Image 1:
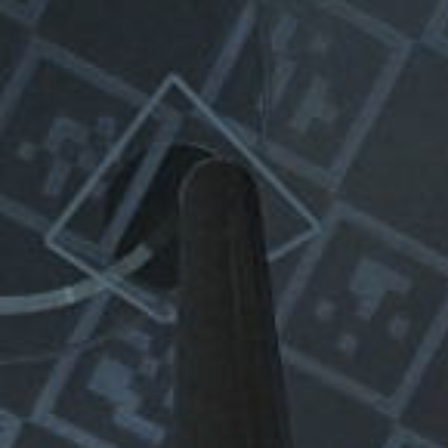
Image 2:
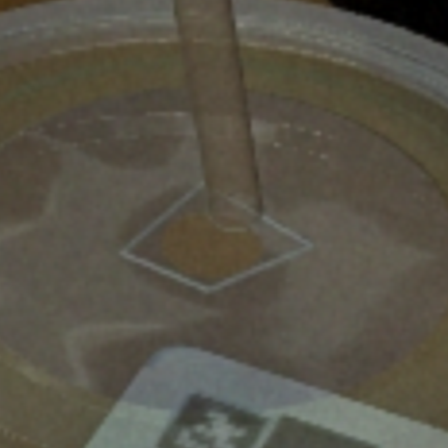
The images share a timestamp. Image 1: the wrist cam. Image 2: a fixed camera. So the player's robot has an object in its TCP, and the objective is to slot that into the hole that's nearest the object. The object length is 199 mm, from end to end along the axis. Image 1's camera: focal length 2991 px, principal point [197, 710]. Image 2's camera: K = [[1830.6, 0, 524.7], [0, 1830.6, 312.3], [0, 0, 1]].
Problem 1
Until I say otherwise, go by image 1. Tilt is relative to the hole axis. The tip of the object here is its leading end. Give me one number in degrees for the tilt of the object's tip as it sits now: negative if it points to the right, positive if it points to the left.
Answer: -9°
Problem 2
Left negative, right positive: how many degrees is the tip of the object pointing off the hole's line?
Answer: 9°
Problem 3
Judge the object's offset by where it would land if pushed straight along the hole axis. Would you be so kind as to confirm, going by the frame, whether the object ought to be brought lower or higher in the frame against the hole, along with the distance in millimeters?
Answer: Lower, 1 mm
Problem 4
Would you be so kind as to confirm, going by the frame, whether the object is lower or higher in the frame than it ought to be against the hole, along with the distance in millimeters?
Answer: Higher, 1 mm
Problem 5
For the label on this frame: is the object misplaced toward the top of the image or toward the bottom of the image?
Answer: Top
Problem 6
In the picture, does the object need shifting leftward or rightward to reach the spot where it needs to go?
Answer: It needs shifting leftward.
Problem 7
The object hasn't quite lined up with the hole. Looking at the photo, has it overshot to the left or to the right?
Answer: It has overshot to the right.
